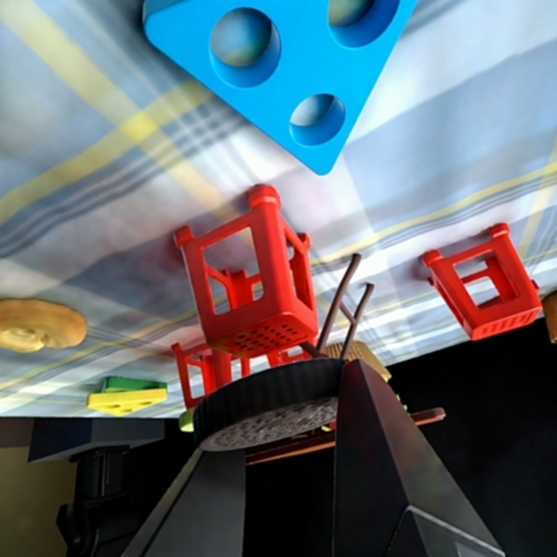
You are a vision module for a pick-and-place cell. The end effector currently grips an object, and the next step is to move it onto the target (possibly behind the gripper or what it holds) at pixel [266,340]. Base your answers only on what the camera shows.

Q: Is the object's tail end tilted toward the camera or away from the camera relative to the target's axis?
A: toward
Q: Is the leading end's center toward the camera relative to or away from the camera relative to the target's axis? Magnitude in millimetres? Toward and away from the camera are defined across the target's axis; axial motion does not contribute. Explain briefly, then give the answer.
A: Leading end at [278, 392], target at [266, 340]
Gap along the axis ≈ 17.0 mm
Pushed straight on, it lands at [267, 332]
Its miss has a component of 6.8 px toward the camera
Scale that way ≈ 1.14 px/mm
Offset = 6.8 / 1.14 = 6.0 mm
Answer: toward, 6.0 mm
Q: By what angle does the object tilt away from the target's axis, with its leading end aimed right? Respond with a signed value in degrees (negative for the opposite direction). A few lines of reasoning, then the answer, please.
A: Leading end at [278, 392]
10 mm back along its center line: [288, 431]
If it were straight, that would be at [286, 432]
The difference has a component of 2.3 px right
At about 3.99 px/mm, that's 2.3 / 3.99 = 0.6 mm
Its tail end leans asin(0.6 / 10) = 3° that way, so its leading end points left
Answer: -3
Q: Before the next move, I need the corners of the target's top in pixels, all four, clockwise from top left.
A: [199, 345], [289, 310], [323, 335], [249, 361]
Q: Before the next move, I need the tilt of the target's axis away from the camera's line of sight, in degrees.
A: 71°
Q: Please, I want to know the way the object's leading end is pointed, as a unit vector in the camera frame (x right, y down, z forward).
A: [-0.25, -0.80, 0.54]
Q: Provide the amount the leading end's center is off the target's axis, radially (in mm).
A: 6.0 mm
